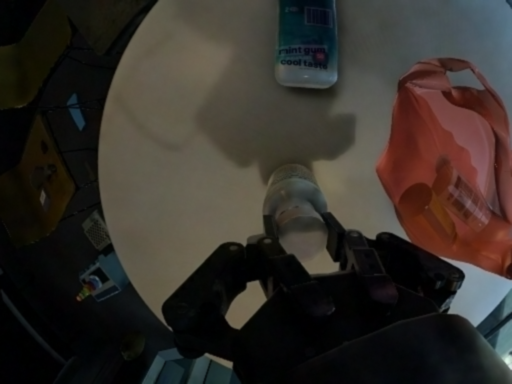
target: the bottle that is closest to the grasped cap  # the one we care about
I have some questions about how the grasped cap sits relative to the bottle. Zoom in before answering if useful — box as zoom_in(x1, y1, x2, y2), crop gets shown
zoom_in(250, 180, 350, 280)
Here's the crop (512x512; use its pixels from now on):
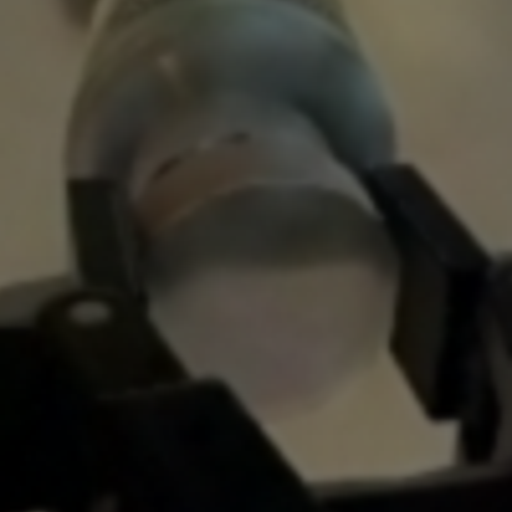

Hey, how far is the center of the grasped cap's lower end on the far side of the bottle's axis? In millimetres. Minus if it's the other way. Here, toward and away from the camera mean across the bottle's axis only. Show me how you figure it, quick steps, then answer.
Leading end at (246, 264), bottle at (237, 231)
Gap along the axis ≈ 7.2 mm
Pushed straight on, it lands at (244, 240)
Its miss has a component of 9.4 px farther from the camera
Scale that way ≈ 5.98 px/mm
Offset = 9.4 / 5.98 = 1.6 mm
=> 1.6

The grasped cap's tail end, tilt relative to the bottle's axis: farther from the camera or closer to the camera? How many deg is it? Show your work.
Leading end at (246, 264)
10 mm back along its center line: (261, 301)
If it were straight, that would be at (250, 300)
The difference has a component of 2.8 px farther from the camera
At about 6.32 px/mm, that's 2.8 / 6.32 = 0.4 mm
Its tail end leans asin(0.4 / 10) = 2° that way, so its leading end points closer to the camera
=> Farther, 2°

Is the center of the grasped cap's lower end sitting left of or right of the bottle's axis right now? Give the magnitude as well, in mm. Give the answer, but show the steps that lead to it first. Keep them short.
Leading end at (246, 264), bottle at (237, 231)
Gap along the axis ≈ 7.2 mm
Pushed straight on, it lands at (244, 240)
Its miss has a component of 5.5 px right
Scale that way ≈ 6.77 px/mm
Offset = 5.5 / 6.77 = 0.8 mm
=> Right, 0.8 mm

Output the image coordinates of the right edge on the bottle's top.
(342, 219)
